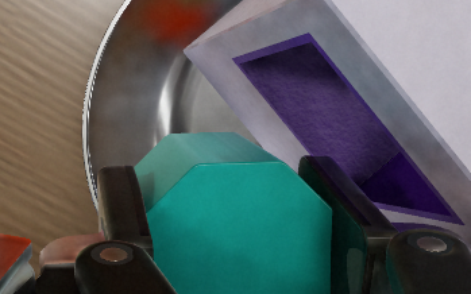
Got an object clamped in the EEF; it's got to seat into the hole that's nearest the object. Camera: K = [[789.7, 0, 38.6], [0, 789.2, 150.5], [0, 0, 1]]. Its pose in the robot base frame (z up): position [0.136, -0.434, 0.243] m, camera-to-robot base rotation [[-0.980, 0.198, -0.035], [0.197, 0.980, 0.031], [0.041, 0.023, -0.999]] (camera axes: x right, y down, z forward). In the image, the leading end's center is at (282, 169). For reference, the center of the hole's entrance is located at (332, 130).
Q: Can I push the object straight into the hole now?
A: No. Tilt the object's tail end 4° up in the image and 10° towards the camera, pivoting on its leading end. Turn it 3° counterclockwise, as seen from its tail end. Then guide it straight in.
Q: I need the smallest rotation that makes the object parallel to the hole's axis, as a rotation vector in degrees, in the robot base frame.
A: [4, -7, -6]
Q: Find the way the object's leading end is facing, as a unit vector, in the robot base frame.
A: [-0.81, -0.56, 0.15]
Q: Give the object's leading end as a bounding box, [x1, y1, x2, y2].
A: [231, 127, 346, 222]
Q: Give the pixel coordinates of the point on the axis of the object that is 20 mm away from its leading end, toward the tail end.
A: (213, 235)
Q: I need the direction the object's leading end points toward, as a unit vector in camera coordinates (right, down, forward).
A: [0.69, -0.71, -0.13]
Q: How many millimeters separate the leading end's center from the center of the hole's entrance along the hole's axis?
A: 13 mm
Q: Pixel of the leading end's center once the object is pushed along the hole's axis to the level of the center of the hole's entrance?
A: (330, 128)
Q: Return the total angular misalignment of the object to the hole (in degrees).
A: 10
